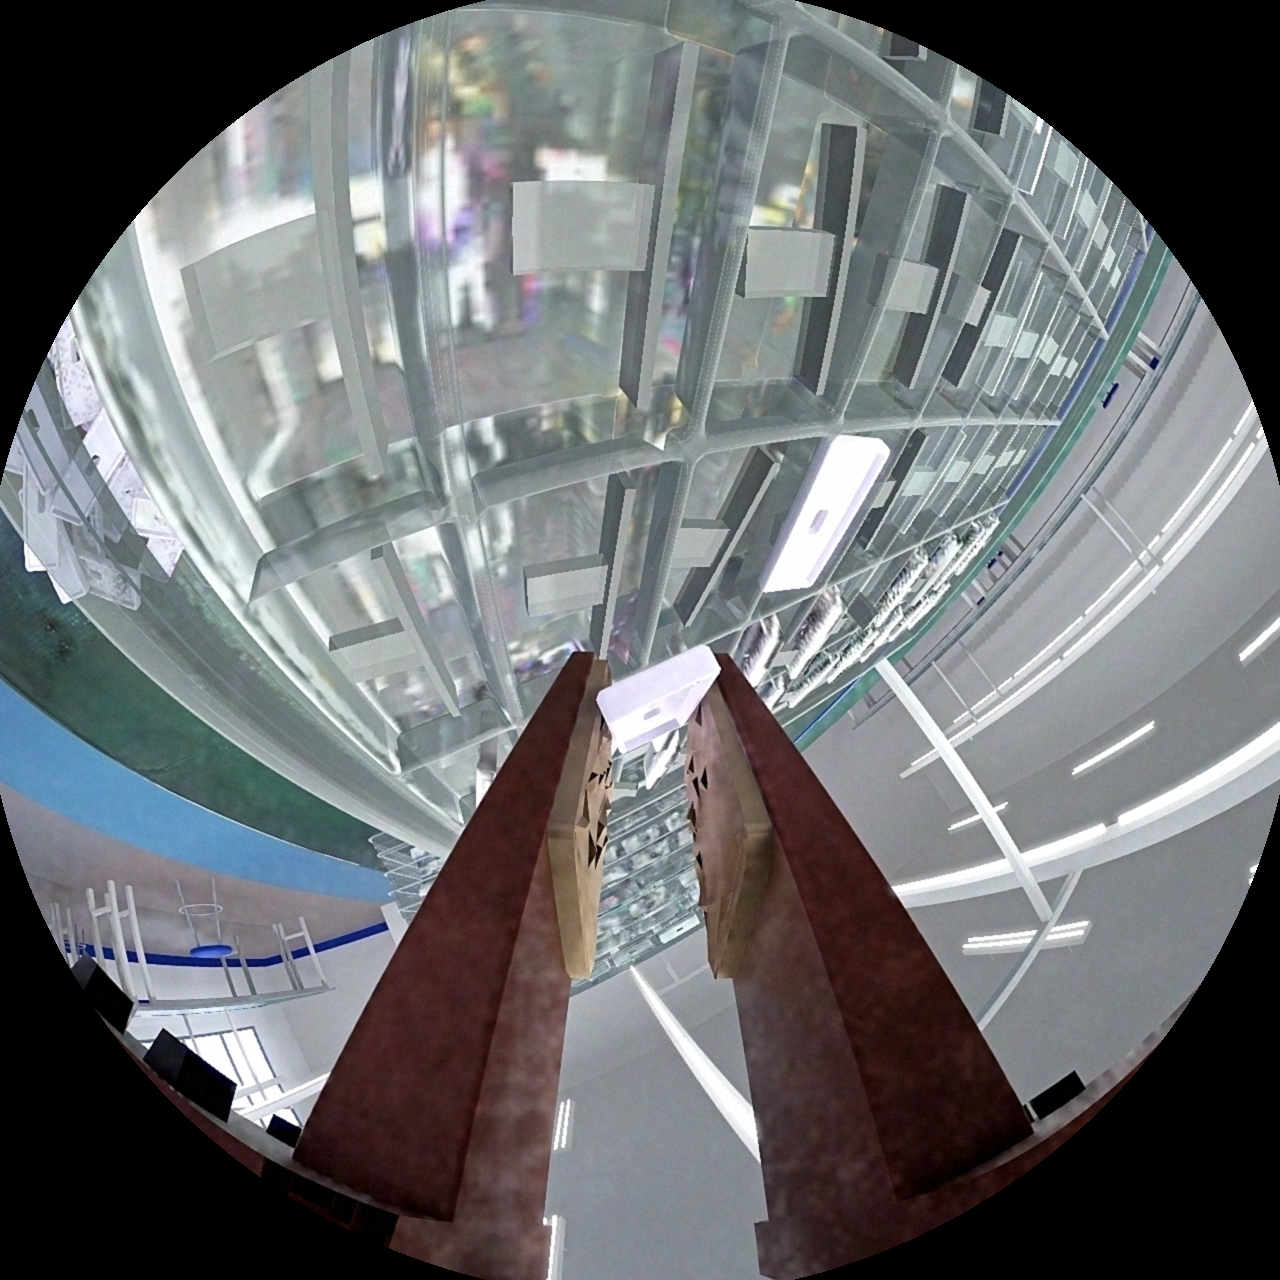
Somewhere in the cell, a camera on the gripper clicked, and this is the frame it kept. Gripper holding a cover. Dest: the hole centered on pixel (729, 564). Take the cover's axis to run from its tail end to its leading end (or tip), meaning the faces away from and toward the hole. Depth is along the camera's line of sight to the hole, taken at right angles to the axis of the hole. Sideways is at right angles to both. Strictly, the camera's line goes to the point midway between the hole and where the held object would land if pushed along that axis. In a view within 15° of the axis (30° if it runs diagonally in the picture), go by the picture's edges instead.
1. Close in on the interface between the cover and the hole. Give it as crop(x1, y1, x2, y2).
crop(190, 220, 910, 940)
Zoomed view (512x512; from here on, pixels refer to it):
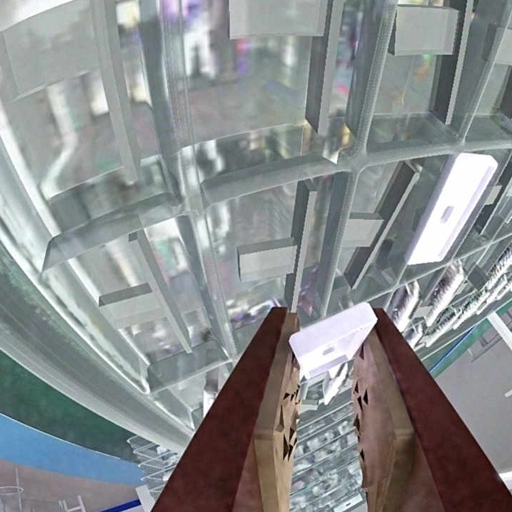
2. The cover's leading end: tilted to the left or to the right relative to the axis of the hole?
Right
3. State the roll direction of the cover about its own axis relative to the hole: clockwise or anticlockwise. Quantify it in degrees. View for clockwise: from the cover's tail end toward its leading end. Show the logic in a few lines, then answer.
Across its leading end, its midline runs from (295, 356) to (354, 329)
Matched to the hole, that would run from (296, 355) to (352, 331)
So it's rolled about 12° anticlockwise
Answer: 12° anticlockwise
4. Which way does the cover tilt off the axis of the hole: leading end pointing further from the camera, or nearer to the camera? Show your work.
Leading end at (325, 343)
10 mm back along its center line: (349, 391)
If it were straight, that would be at (353, 388)
The difference has a component of 2.1 px further from the camera
At about 1.4 px/mm, that's 2.1 / 1.4 = 1.5 mm
Its tail end leans asin(1.5 / 10) = 9° that way, so its leading end points nearer to the camera
Answer: Nearer
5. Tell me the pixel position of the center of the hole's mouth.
(383, 245)
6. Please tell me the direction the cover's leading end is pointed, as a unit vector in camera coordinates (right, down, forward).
[-0.43, -0.85, 0.29]
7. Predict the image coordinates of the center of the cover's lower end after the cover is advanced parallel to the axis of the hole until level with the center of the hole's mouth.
(298, 299)
